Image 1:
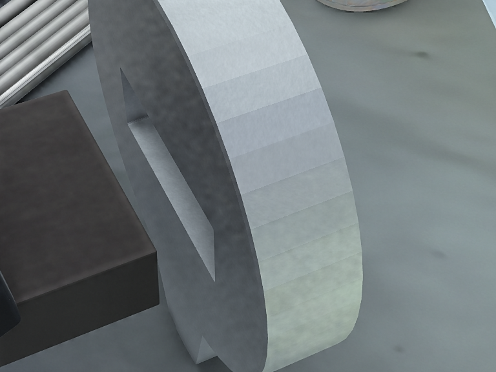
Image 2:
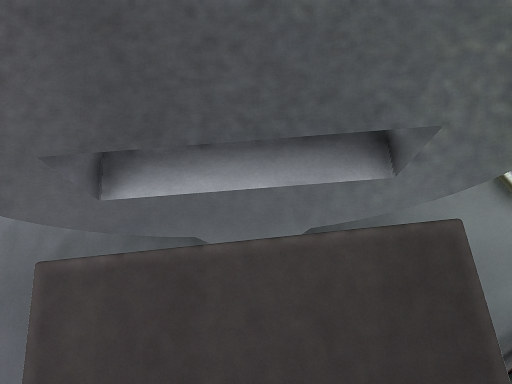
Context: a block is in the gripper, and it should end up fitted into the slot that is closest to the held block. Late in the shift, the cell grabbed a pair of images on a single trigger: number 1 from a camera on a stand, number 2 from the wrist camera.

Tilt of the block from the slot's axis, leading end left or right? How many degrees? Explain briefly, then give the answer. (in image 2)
Leading end at (251, 254)
20 mm back along its center line: (262, 369)
If it were straight, that would be at (259, 368)
The difference has a component of 2.4 px right
At about 5.79 px/mm, that's 2.4 / 5.79 = 0.4 mm
Its rear end leans asin(0.4 / 20) = 1° that way, so its leading end points left
Answer: left, 1 degree

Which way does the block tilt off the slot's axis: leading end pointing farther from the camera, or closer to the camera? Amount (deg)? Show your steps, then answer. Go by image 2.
Leading end at (251, 254)
20 mm back along its center line: (262, 369)
If it were straight, that would be at (259, 368)
The difference has a component of 0.6 px closer to the camera
At about 0.76 px/mm, that's 0.6 / 0.76 = 0.8 mm
Its rear end leans asin(0.8 / 20) = 2° that way, so its leading end points farther from the camera
Answer: farther, 2 degrees
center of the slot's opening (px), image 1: (165, 170)
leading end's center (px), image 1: (112, 192)
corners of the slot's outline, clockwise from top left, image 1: (119, 66), (213, 229), (215, 283), (127, 123)
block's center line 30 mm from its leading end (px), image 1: (12, 226)
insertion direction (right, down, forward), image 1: [0.90, -0.33, 0.29]
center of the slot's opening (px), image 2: (244, 169)
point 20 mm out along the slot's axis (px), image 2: (250, 268)
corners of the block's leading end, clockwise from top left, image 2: (32, 261), (463, 216), (410, 249), (100, 280)
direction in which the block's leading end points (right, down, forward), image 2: [-0.09, -0.93, 0.35]
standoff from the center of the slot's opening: 17.1 mm
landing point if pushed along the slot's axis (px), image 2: (245, 170)
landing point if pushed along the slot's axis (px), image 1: (166, 173)

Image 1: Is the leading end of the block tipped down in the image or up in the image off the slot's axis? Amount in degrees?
0 degrees

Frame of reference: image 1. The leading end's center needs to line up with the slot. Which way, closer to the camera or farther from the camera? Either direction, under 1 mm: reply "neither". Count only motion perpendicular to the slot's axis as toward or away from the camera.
neither
